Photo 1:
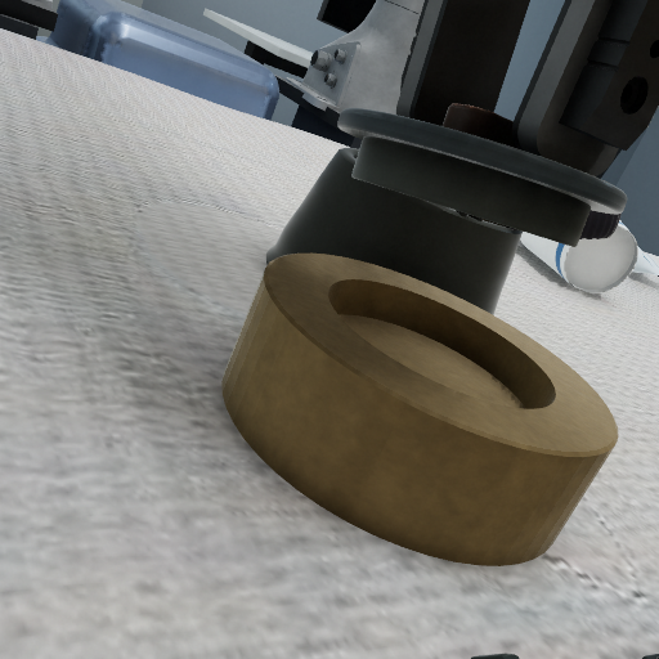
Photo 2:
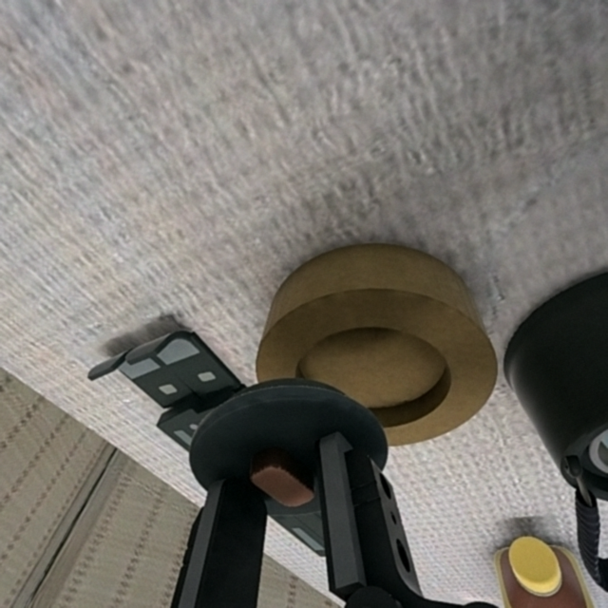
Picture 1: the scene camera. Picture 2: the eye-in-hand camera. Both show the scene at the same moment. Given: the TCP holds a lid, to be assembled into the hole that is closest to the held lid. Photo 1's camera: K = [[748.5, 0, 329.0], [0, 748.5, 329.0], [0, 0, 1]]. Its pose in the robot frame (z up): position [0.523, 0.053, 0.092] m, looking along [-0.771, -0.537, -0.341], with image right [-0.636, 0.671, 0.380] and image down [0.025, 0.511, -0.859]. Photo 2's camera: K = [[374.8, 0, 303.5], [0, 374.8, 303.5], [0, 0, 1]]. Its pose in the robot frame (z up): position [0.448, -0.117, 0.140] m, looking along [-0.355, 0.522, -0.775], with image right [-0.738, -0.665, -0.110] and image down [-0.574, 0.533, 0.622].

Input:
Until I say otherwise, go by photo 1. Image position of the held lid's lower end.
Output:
(461, 212)
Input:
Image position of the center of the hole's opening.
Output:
(442, 337)
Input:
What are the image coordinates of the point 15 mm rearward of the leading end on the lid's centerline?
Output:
(485, 142)
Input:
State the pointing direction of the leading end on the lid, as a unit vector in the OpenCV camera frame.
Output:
[-0.29, 0.93, 0.20]
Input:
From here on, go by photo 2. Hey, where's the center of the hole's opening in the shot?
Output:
(370, 383)
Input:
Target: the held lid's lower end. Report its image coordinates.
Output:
(289, 430)
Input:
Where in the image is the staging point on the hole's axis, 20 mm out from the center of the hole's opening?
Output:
(372, 424)
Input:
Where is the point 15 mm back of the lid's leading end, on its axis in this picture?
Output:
(290, 471)
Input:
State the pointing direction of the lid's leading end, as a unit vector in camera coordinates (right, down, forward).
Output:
[-0.05, -0.55, 0.83]
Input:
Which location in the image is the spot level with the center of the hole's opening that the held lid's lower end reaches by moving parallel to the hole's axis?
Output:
(301, 350)
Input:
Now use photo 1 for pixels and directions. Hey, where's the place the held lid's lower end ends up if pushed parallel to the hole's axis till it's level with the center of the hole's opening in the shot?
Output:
(390, 359)
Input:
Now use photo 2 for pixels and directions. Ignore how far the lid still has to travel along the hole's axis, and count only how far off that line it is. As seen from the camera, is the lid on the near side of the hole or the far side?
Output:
near
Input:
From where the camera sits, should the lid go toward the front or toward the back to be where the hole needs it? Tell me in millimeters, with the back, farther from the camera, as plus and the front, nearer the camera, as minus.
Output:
+17.4 mm
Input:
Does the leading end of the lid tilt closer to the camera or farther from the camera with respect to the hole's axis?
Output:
farther
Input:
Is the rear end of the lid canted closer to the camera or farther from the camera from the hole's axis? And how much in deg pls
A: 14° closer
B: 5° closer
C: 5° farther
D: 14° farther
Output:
B
